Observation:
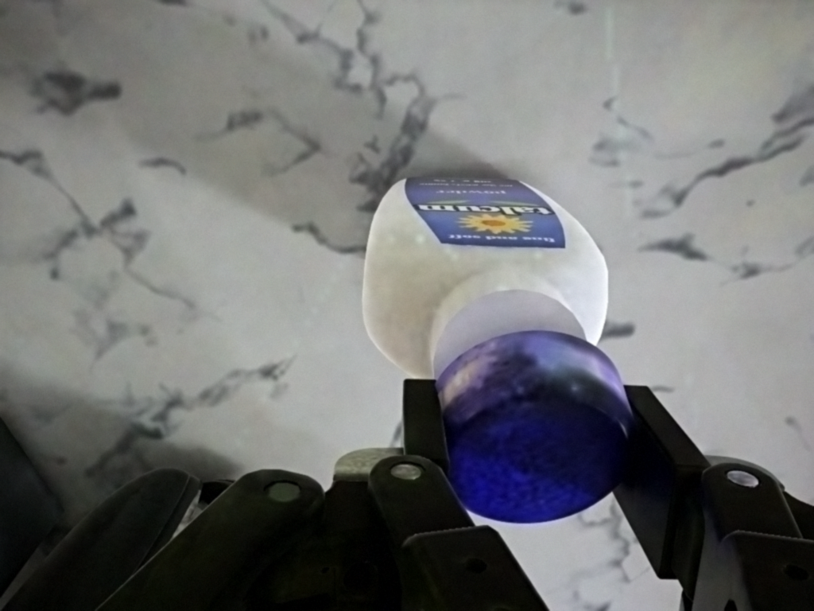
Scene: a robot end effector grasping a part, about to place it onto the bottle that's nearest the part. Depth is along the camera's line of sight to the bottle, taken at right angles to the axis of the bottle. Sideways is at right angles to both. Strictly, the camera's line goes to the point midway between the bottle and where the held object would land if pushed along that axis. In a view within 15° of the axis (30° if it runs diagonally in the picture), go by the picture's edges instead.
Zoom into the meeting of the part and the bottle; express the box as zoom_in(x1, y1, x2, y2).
zoom_in(340, 230, 650, 540)
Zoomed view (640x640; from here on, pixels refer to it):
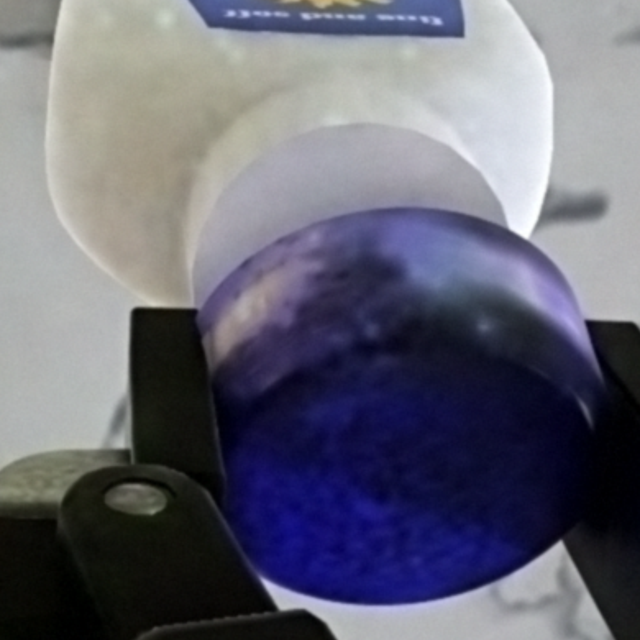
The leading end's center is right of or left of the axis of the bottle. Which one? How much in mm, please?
0 mm
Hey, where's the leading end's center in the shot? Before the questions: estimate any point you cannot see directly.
[381, 360]
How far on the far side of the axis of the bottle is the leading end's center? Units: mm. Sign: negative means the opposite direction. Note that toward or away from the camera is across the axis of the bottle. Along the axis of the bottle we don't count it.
0
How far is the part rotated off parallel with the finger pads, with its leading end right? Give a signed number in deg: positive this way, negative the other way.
0
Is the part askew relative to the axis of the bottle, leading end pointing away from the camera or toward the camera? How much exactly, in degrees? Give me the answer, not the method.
toward, 17°
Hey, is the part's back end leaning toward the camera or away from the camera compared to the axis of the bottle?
away
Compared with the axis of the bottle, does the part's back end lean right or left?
left
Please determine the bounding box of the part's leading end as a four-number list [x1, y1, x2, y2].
[181, 205, 582, 494]
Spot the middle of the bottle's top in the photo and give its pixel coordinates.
[353, 277]
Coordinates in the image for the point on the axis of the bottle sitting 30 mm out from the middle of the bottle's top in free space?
[401, 397]
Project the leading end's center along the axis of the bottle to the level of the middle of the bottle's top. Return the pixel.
[350, 282]
